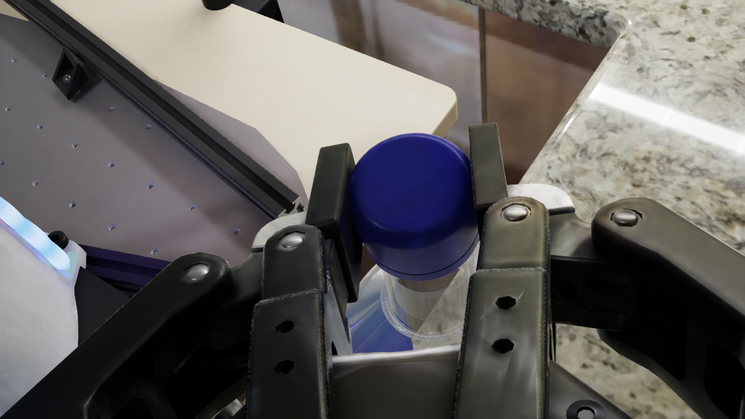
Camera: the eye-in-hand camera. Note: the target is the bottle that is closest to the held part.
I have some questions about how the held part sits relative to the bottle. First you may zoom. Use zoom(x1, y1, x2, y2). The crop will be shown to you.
zoom(300, 150, 530, 380)
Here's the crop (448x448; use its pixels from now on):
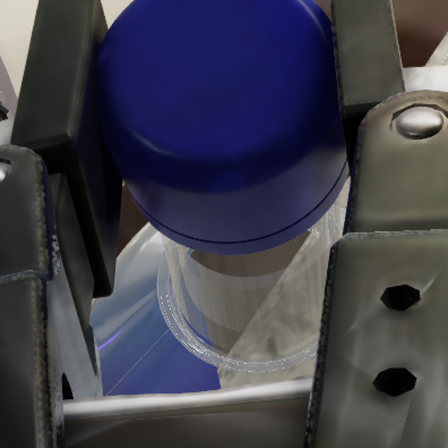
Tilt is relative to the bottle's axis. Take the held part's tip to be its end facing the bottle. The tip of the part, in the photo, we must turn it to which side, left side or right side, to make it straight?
left
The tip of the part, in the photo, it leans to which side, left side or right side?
right
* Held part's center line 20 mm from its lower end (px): (214, 71)
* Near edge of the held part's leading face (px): (254, 254)
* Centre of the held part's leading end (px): (236, 149)
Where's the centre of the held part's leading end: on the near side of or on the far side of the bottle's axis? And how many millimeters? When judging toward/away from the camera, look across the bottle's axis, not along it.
0 mm
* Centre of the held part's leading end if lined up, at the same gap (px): (239, 150)
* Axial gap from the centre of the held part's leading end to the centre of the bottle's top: 14 mm
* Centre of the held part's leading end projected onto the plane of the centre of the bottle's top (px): (245, 205)
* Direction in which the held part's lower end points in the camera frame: [0.18, 0.47, 0.86]
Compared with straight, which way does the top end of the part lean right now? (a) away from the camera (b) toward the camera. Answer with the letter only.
b
